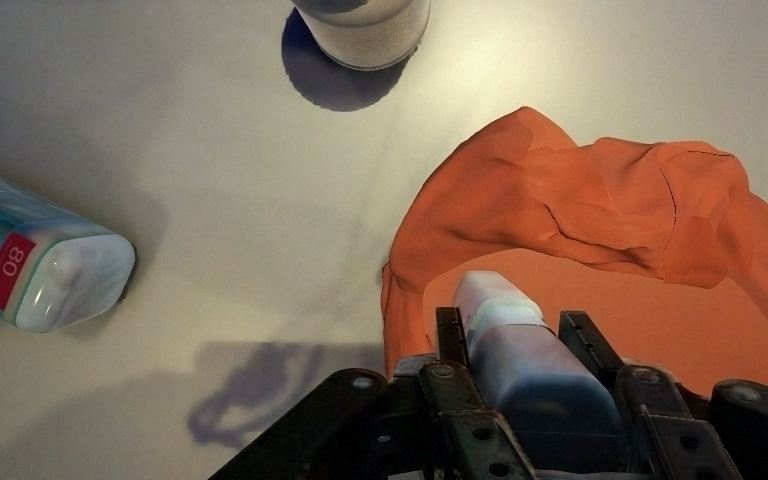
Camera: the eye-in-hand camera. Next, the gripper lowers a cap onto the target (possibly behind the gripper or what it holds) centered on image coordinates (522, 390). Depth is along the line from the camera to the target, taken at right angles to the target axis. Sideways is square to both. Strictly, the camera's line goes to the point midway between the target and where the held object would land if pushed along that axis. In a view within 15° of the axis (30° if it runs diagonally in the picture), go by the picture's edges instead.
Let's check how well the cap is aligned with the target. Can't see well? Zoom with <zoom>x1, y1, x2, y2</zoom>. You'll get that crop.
<zoom>370, 210, 640, 480</zoom>
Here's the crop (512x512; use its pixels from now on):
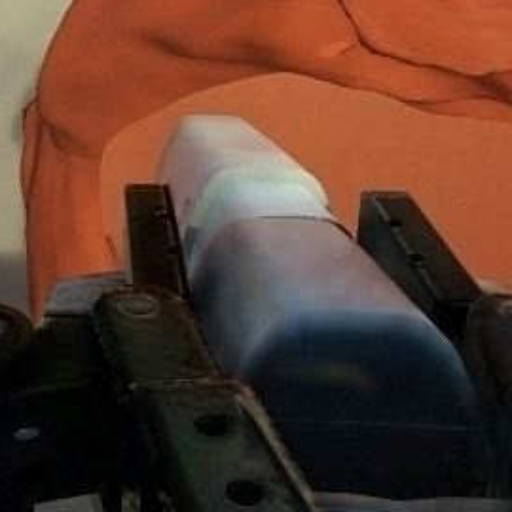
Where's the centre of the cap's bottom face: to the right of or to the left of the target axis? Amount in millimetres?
left, 3.6 mm
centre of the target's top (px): (288, 342)
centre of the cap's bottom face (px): (273, 364)
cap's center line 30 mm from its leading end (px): (320, 457)
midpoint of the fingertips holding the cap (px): (260, 243)
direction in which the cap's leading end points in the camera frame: [0.05, -0.08, 1.00]
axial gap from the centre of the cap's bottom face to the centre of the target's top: 5.6 mm
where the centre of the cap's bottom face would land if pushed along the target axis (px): (267, 351)
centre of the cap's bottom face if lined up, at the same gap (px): (296, 355)
